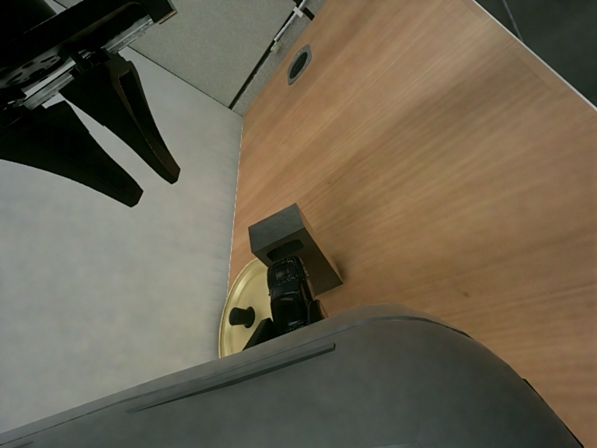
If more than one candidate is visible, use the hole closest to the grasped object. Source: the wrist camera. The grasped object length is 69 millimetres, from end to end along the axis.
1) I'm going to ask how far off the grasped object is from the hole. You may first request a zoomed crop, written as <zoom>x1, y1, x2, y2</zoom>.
<zoom>220, 230, 340, 350</zoom>
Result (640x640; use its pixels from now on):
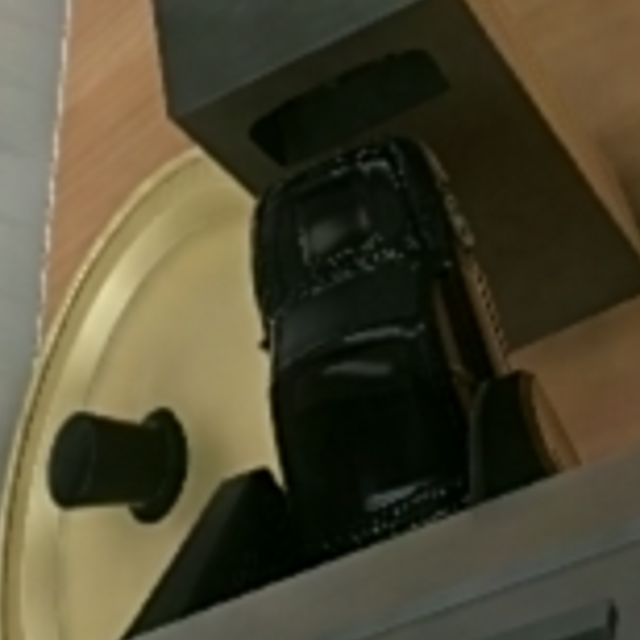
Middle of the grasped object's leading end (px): [335, 161]
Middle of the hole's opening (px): [347, 106]
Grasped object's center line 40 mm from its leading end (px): [408, 446]
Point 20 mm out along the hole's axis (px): [376, 221]
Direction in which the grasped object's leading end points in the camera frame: [-0.25, -0.78, 0.58]
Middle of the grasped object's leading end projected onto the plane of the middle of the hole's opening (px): [323, 111]
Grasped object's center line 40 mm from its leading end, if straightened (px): [399, 429]
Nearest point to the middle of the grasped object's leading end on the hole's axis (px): [359, 156]

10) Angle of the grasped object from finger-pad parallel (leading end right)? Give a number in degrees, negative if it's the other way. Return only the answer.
-1

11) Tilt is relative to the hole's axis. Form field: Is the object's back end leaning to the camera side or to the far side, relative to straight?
The back end leans 8° to the far side.

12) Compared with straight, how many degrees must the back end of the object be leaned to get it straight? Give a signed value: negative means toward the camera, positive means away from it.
-8°
